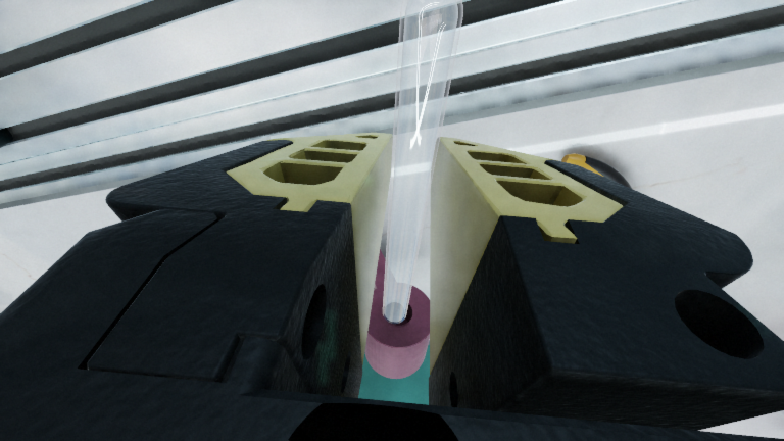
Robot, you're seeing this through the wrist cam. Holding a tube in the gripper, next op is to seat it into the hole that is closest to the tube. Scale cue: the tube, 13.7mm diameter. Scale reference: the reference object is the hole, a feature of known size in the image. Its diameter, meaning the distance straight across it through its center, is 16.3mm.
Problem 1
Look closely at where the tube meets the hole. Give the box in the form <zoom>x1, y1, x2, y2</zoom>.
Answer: <zoom>340, 240, 450, 350</zoom>
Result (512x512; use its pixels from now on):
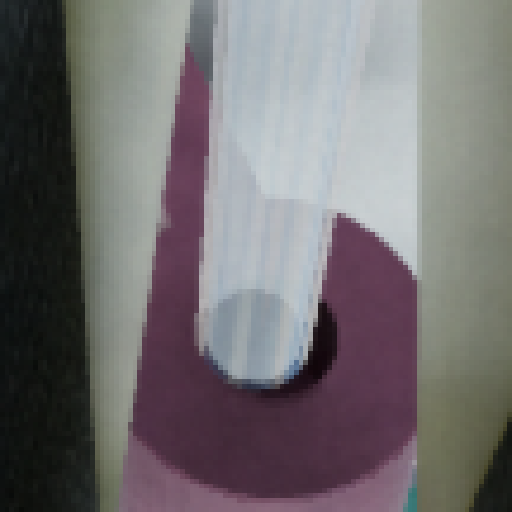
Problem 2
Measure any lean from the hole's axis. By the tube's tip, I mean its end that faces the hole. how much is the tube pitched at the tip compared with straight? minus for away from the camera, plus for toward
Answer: -5°
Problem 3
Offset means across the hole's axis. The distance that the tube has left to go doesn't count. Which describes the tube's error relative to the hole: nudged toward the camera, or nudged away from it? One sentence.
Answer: It's nudged toward the camera.
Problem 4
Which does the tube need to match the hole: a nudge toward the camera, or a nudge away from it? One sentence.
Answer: It needs a nudge away from the camera.
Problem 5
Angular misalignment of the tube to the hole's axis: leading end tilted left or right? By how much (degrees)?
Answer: left, 1°
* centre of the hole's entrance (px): [271, 334]
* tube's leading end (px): [254, 335]
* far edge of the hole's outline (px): [276, 276]
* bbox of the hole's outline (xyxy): [205, 276, 338, 396]
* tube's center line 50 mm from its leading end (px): [283, 100]
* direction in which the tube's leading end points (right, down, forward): [-0.05, 0.67, 0.74]
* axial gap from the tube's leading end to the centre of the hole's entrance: 2 mm
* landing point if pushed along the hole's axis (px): [253, 343]
